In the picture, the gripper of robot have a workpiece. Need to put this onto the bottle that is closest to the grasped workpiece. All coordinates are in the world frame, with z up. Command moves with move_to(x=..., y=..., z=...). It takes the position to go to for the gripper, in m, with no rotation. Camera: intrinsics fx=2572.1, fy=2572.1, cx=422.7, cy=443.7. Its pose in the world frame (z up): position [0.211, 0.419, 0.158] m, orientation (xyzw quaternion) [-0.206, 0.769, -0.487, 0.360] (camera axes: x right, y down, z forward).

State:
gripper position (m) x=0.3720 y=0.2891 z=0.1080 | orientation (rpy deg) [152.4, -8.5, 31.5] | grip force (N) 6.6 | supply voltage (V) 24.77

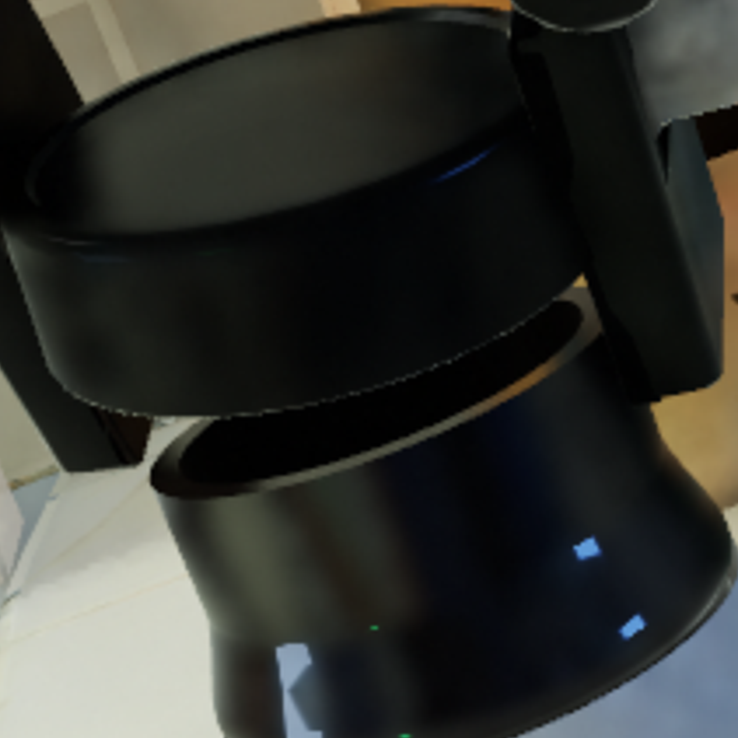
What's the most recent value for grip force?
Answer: 6.6 N

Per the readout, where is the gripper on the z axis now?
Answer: 0.1080
